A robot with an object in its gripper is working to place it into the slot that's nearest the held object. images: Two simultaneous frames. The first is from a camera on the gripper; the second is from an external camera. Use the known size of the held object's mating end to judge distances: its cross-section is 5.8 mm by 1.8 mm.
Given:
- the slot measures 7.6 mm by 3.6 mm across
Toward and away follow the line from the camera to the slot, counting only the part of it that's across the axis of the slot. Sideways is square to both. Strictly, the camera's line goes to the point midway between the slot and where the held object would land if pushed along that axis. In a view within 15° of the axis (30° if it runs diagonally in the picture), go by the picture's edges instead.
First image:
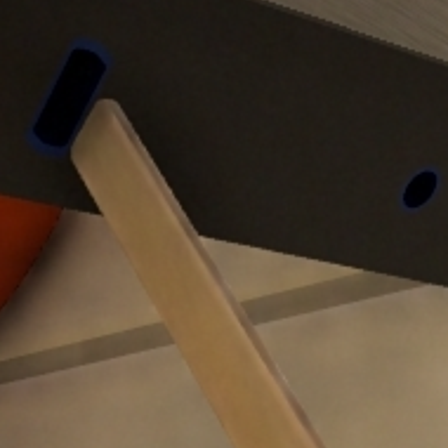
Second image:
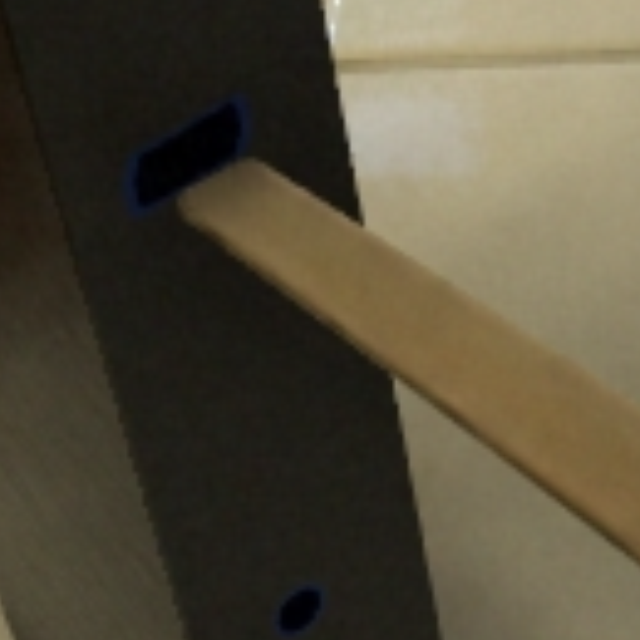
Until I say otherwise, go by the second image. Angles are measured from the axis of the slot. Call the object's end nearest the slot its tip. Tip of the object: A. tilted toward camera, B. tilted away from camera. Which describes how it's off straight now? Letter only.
B

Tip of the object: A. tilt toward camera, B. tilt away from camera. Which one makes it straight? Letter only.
A
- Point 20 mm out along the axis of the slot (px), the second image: (430, 334)
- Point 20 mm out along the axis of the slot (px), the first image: (229, 250)
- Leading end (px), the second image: (215, 184)
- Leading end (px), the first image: (91, 125)
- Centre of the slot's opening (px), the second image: (188, 155)
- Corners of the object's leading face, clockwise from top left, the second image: (170, 197), (252, 153), (259, 171), (178, 216)
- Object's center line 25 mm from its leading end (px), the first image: (222, 350)
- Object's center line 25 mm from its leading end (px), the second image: (475, 386)
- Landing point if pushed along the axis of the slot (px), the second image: (182, 160)
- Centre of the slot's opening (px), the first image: (69, 98)
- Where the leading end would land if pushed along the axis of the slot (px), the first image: (68, 103)
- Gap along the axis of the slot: 3.1 mm
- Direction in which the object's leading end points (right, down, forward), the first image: [-0.39, -0.68, 0.61]
